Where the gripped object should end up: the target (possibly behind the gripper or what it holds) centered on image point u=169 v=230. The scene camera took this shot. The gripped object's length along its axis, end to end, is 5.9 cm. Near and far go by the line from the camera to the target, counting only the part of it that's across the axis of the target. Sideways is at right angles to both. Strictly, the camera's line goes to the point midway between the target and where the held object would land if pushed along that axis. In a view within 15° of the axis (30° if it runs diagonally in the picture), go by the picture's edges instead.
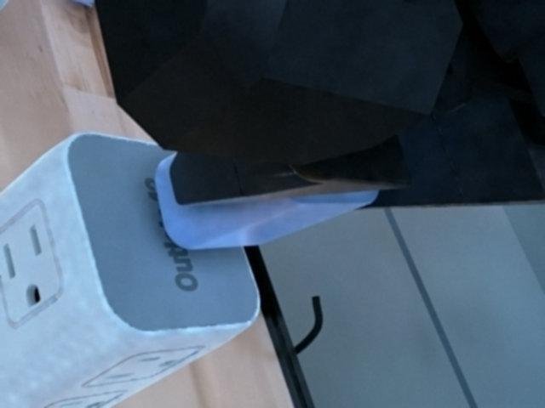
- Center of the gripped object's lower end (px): (215, 202)
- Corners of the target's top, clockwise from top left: (52, 123), (211, 150), (272, 325), (111, 340)
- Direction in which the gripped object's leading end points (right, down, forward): [-0.69, 0.29, 0.66]
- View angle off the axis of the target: 50 degrees
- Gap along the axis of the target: 7.1 mm
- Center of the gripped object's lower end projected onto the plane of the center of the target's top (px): (199, 214)

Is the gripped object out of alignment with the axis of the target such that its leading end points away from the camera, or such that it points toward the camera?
Away

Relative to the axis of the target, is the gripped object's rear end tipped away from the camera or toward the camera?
Toward

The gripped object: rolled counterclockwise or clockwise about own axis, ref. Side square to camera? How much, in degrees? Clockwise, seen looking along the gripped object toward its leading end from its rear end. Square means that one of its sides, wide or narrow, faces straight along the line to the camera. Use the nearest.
Clockwise, 17 degrees

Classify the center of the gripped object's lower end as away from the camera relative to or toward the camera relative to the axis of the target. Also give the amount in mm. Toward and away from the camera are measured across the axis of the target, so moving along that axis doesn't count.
Away, 15.7 mm

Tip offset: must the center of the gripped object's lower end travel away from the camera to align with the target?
No
